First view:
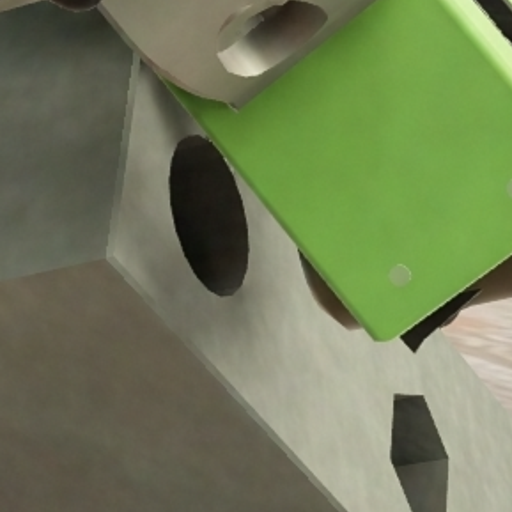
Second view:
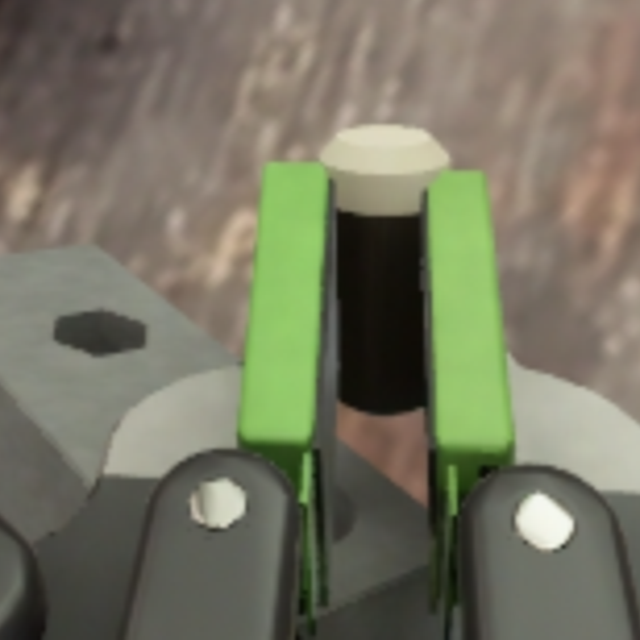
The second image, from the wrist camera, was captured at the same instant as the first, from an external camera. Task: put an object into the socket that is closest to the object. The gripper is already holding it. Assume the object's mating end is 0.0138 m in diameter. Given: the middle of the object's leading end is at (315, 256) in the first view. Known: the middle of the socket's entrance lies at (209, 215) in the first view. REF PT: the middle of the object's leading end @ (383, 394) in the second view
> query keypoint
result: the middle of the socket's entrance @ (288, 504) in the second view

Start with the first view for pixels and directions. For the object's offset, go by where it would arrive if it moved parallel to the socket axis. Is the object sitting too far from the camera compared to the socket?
No
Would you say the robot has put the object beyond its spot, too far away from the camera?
No
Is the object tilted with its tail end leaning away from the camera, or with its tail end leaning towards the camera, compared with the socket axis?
away
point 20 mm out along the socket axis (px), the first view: (412, 169)
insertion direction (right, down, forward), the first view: [-0.79, 0.22, 0.58]
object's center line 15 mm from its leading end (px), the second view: (383, 266)
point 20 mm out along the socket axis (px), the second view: (312, 337)
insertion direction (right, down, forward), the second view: [-0.13, 0.98, 0.18]
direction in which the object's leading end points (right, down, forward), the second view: [0.01, 0.99, 0.15]
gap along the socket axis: 13 mm
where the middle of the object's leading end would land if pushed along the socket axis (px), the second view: (368, 496)
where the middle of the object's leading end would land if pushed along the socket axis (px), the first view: (185, 283)
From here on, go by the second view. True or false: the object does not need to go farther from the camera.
True
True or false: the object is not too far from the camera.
False
